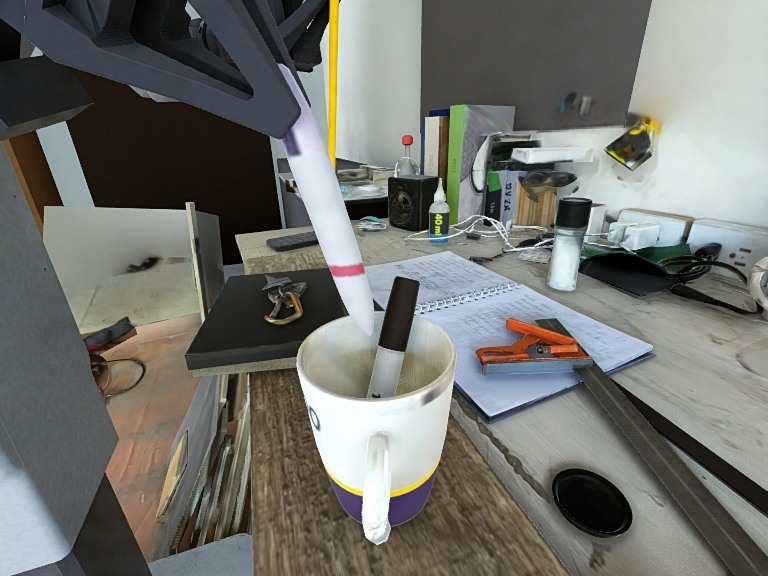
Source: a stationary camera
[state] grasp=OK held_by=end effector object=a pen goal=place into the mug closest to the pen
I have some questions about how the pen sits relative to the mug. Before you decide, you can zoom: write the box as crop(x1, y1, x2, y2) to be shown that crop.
crop(270, 280, 510, 520)
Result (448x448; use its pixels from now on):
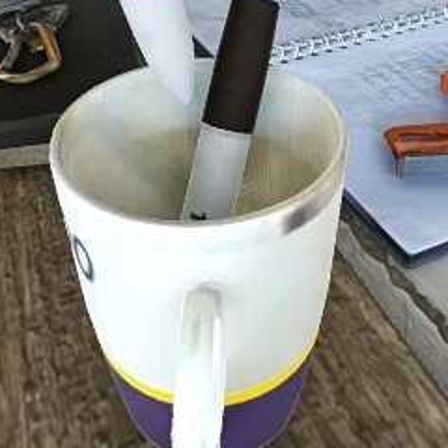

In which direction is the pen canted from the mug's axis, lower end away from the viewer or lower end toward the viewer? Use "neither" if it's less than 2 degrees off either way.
Away

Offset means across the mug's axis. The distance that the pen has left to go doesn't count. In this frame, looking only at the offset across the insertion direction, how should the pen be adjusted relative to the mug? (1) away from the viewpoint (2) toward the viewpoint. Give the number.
2

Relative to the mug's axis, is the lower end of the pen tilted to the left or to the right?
Right
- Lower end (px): [187, 103]
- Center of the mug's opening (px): [198, 128]
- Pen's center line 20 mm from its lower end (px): [170, 54]
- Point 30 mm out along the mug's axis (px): [194, 34]
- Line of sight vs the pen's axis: 48 degrees
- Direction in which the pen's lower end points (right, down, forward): [0.23, 0.78, 0.58]
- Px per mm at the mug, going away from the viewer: 1.9
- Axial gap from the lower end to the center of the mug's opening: 1.4 mm
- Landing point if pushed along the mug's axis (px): [187, 107]
